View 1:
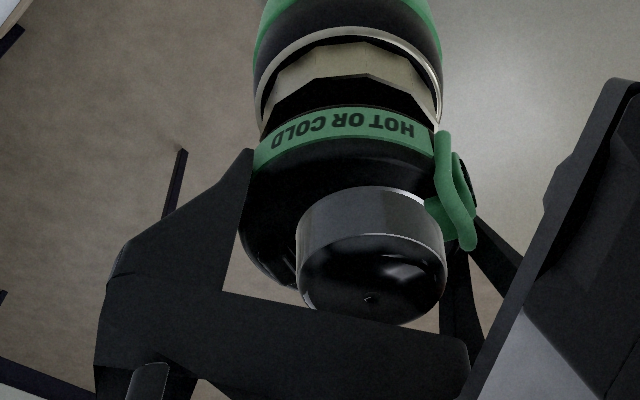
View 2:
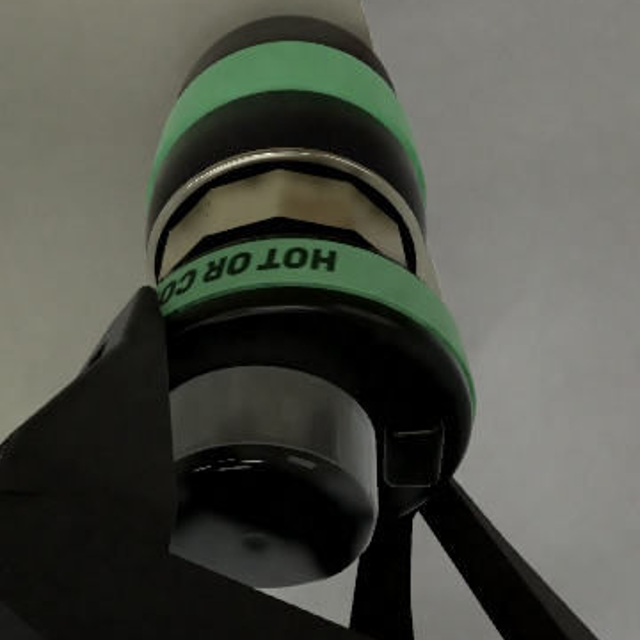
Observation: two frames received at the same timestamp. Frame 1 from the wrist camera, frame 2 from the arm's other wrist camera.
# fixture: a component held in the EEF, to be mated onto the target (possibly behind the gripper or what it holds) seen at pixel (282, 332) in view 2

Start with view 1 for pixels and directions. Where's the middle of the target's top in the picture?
[349, 151]
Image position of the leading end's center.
[349, 188]
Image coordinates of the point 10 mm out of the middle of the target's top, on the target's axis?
[349, 169]
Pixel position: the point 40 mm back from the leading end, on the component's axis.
[352, 281]
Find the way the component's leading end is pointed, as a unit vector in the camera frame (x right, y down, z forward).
[0.02, -0.70, 0.71]
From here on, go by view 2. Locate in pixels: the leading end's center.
[288, 366]
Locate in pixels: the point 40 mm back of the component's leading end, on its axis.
[287, 513]
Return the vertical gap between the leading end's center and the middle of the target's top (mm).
15.8 mm
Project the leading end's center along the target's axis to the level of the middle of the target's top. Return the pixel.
[288, 321]
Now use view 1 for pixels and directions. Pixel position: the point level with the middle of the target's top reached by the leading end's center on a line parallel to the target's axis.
[348, 159]
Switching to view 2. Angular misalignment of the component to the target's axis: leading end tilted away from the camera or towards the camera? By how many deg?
0 degrees
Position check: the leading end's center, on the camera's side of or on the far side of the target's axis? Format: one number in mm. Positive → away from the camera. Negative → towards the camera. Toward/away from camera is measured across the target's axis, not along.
-3.5
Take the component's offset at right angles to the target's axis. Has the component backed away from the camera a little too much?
No
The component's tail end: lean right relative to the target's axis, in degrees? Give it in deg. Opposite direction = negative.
0
